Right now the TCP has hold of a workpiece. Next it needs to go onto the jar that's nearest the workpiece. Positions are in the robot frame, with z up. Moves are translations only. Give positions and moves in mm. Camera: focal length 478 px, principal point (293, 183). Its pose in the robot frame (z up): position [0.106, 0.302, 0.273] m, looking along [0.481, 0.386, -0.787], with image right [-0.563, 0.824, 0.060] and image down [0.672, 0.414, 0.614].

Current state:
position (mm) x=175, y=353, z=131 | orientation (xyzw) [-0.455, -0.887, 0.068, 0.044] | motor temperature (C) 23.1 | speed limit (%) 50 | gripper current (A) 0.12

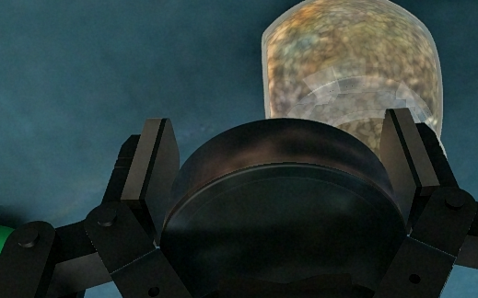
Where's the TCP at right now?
x=175, y=353, z=131

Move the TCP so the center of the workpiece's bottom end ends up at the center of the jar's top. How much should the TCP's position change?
x=-7, y=34, z=-31

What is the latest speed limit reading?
50%
